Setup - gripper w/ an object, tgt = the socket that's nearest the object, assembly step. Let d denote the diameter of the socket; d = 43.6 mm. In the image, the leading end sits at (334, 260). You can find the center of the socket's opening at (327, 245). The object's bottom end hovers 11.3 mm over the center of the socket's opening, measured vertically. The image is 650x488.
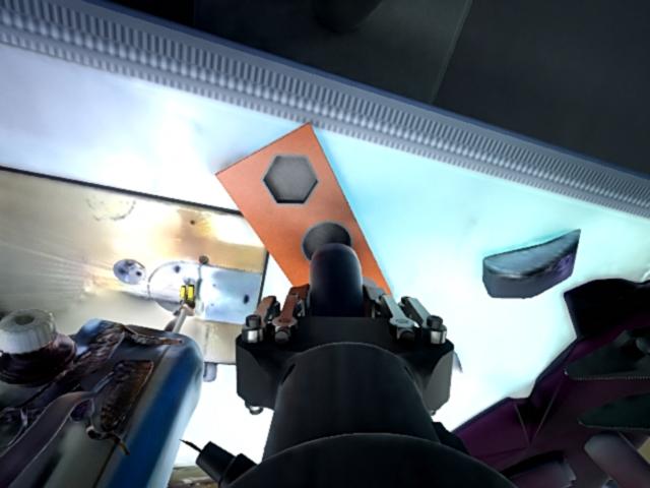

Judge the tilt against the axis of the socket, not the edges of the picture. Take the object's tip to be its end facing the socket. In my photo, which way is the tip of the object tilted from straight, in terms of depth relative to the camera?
Toward the camera
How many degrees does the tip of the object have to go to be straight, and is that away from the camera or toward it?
9°, away from the camera
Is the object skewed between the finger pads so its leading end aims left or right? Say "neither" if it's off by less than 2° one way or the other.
neither
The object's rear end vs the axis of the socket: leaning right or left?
left
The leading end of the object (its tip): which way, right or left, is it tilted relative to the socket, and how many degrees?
Right, 9°
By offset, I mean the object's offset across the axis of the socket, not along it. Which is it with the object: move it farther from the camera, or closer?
Move it closer to the camera, 10 mm.
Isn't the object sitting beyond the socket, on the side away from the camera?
Yes
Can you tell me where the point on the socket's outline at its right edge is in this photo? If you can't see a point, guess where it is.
(350, 238)
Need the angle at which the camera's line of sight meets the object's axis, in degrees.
41
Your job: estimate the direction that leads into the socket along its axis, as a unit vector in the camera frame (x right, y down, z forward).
[-0.12, -0.45, 0.88]
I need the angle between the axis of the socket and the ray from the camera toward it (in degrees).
28
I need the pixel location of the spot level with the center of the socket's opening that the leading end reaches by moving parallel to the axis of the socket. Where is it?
(332, 253)
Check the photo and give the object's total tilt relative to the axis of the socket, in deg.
13
